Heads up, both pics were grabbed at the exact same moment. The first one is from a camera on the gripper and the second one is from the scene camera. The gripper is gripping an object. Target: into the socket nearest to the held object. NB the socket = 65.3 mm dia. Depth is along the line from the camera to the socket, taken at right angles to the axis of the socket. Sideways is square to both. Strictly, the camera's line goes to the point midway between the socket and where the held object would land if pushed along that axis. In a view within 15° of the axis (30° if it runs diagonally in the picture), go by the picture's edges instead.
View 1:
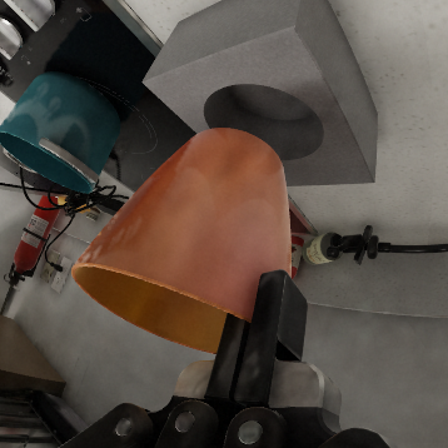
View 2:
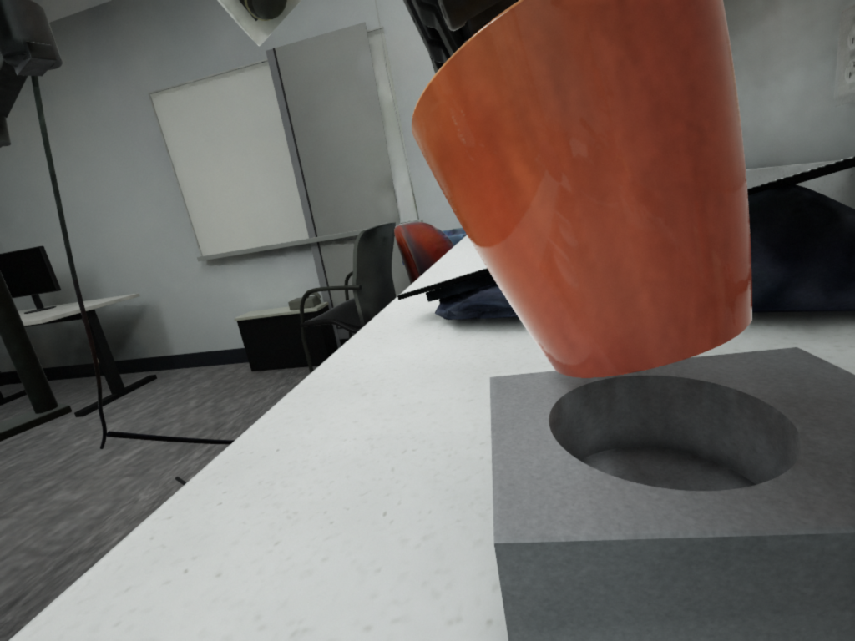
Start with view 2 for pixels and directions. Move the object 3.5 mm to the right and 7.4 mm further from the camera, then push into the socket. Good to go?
No. Tilt the object's tail end 15.8° to the right and 5.5° nearer to the camera, pivoting on its leading end. Then make that move, and guide it straight in.
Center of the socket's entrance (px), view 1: (262, 127)
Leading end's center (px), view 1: (233, 167)
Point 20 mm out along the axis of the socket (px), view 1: (253, 159)
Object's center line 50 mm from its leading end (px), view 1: (199, 256)
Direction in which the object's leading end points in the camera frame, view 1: [0.32, -0.65, 0.68]
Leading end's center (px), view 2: (643, 344)
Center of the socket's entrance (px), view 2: (659, 419)
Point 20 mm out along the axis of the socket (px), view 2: (657, 359)
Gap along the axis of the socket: 27.5 mm
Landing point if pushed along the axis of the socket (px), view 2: (646, 431)
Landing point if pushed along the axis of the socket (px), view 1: (247, 122)
